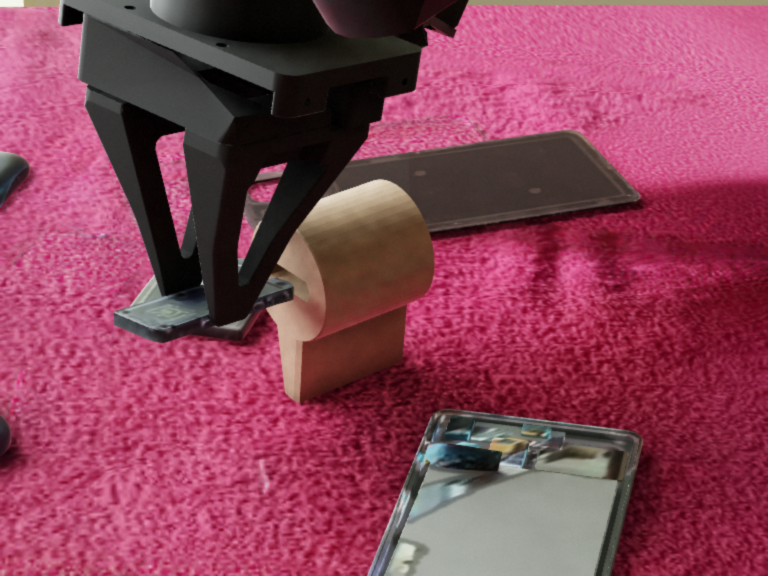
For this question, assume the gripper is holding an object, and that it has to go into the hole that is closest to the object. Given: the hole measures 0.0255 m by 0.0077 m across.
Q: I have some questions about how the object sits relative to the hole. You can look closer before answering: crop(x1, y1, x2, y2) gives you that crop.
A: crop(20, 110, 370, 460)
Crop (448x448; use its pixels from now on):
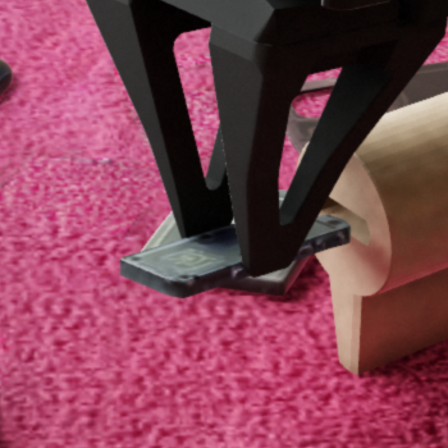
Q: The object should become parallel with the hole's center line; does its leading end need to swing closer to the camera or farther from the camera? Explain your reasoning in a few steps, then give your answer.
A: If it were straight, the object would be seen about 60° from end-on
It's seen about 46° from end-on
Its back end leans 60 - 46 = 14° closer to the camera, so its leading end points farther from the camera
=> closer
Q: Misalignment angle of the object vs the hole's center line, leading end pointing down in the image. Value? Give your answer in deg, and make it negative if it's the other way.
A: 1
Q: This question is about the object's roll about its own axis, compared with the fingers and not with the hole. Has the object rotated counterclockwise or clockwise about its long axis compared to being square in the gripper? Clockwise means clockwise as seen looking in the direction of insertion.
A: counterclockwise
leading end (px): (328, 221)
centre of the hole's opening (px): (342, 217)
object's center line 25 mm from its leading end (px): (263, 242)
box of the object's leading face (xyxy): [303, 203, 354, 239]
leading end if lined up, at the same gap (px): (329, 222)
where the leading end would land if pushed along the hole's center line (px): (341, 216)
